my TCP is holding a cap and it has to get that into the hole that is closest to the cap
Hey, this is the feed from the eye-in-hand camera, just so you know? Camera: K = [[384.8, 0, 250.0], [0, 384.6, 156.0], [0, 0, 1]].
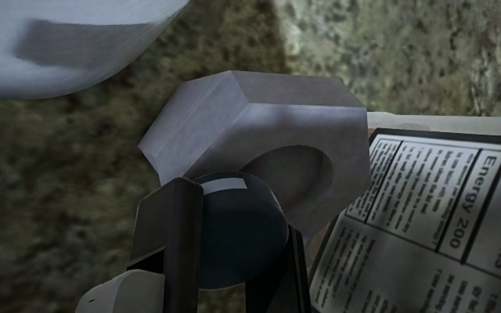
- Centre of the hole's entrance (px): [280, 191]
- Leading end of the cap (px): [218, 217]
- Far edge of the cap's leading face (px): [235, 250]
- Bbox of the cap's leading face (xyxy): [156, 170, 275, 258]
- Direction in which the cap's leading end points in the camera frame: [-0.28, -0.59, 0.76]
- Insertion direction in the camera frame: [-0.31, -0.63, 0.71]
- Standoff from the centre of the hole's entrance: 4 mm
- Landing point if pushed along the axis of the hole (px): [215, 208]
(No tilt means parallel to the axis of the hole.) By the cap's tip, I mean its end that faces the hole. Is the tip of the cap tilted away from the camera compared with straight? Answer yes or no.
yes
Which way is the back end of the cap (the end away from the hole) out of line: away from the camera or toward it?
Toward it
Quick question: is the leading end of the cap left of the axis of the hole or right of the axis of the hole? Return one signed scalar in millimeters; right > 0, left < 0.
-22
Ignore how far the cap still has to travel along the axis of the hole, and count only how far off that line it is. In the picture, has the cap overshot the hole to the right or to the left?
It has overshot to the left.
